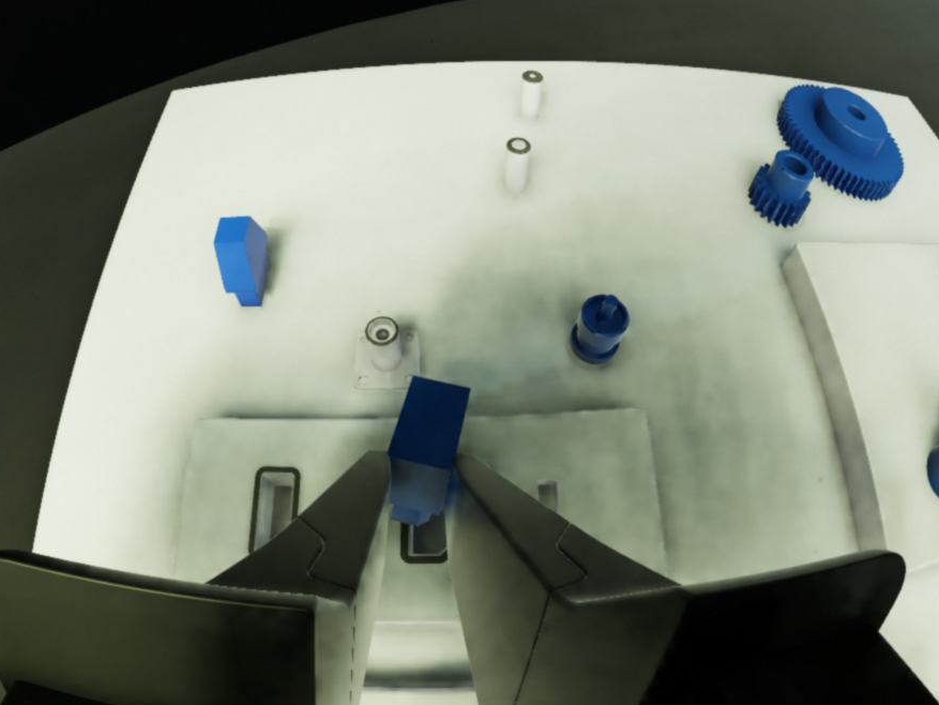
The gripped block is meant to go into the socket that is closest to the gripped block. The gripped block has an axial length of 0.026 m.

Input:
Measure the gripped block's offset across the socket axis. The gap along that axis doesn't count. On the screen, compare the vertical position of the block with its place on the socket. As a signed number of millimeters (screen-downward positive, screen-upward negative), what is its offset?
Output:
-3.9 mm
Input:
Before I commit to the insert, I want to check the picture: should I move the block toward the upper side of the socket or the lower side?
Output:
Move it toward the lower side in the picture.
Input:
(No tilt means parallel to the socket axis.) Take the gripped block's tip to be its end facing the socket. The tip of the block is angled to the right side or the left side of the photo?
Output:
It is angled to the left side.
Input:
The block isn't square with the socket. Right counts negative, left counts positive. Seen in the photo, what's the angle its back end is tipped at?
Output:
-8°
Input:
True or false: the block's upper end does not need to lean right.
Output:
true
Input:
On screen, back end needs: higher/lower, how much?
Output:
Lower, 18°
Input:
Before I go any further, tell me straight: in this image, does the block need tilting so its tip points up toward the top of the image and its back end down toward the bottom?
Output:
Yes
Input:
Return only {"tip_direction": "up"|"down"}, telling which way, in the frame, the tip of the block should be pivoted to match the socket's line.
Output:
{"tip_direction": "up"}
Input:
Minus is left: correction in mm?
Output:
3.3 mm
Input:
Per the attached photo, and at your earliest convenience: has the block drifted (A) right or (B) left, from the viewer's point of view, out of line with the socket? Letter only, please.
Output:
B
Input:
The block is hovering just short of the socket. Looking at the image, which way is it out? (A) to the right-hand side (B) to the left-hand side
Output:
B
